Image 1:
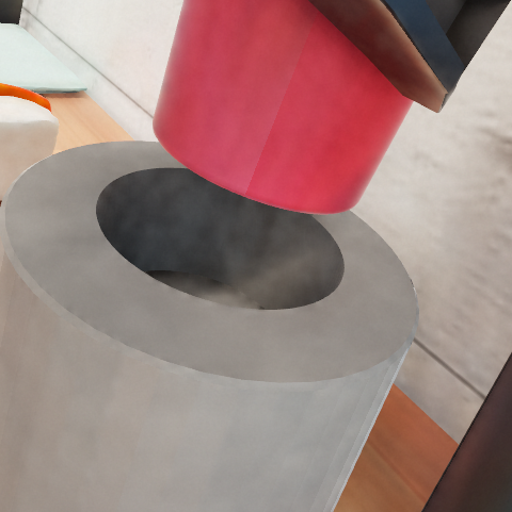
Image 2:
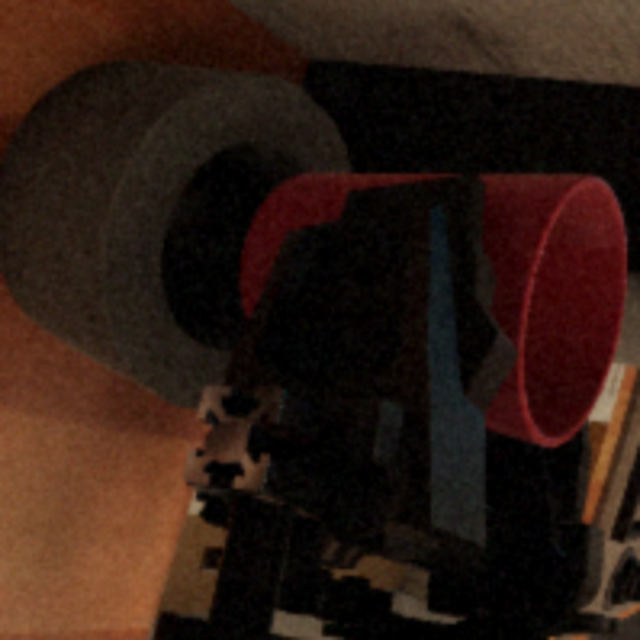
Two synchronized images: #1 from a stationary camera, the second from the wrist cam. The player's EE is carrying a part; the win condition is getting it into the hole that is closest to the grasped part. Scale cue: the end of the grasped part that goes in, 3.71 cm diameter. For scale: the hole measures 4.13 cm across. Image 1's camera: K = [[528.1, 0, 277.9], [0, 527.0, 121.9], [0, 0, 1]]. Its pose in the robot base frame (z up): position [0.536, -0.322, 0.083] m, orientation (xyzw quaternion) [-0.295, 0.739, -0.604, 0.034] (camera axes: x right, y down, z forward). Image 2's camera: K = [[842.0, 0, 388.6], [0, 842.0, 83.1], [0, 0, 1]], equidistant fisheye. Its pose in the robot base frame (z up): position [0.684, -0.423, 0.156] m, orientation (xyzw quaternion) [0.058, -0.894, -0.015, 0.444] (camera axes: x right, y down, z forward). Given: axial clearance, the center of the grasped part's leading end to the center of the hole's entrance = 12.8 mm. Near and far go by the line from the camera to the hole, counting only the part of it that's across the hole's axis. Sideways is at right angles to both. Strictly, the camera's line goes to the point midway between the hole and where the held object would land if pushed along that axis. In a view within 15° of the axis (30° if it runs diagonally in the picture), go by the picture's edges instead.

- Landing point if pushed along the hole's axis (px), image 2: (253, 249)
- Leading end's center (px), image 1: (256, 161)
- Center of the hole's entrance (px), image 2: (247, 247)
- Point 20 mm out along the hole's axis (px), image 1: (261, 114)
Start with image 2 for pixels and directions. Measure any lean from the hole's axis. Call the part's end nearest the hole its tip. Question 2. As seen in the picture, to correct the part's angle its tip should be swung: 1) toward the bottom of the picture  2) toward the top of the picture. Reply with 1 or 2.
2
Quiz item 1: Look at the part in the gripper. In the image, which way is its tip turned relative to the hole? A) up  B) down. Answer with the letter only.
B
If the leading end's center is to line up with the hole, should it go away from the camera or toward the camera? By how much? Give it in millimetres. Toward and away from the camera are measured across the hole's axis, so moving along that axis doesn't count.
2 mm toward
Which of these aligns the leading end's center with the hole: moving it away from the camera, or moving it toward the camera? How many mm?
2 mm toward
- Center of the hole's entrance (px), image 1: (225, 225)
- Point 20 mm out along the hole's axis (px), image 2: (324, 270)
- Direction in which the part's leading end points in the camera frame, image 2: [-0.82, -0.02, 0.58]
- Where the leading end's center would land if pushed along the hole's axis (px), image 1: (232, 231)
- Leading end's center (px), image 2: (301, 263)
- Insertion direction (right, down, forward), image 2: [-0.79, -0.08, 0.61]
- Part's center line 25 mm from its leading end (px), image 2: (415, 285)
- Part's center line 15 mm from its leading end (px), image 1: (291, 72)
